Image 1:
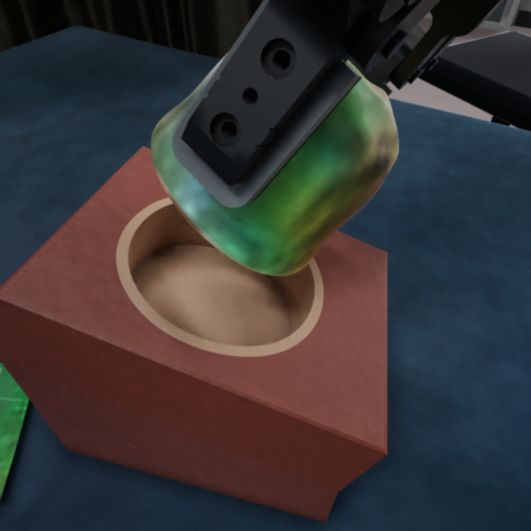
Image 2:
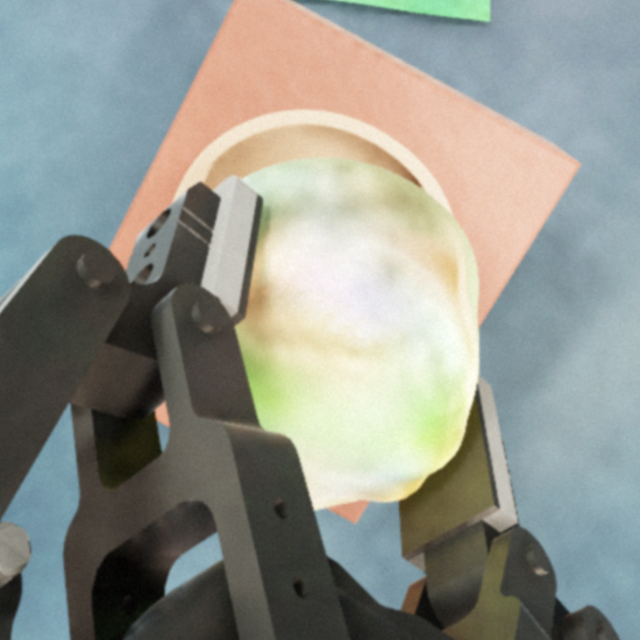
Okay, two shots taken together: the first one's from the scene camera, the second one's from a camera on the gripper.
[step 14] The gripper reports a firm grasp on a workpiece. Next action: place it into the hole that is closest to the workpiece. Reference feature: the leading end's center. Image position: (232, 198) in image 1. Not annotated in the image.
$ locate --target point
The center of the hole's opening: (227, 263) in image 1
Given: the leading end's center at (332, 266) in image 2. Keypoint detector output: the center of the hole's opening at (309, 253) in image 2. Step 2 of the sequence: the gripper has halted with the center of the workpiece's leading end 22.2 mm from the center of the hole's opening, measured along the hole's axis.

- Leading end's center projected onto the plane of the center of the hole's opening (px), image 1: (213, 249)
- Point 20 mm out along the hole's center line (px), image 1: (245, 218)
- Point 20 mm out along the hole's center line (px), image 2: (304, 278)
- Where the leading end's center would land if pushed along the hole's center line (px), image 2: (335, 239)

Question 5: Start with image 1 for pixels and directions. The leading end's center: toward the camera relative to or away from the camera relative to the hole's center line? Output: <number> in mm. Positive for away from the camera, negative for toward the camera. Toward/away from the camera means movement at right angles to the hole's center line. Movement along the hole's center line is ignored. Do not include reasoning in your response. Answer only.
4.1

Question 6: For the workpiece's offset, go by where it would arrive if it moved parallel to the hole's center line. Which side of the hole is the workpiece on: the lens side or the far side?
the far side
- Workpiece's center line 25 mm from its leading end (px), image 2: (323, 349)

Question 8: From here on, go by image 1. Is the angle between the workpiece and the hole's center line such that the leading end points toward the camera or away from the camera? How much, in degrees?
8 degrees toward

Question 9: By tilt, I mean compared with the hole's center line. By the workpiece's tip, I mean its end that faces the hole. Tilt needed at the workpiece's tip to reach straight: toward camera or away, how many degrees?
Away, 8°
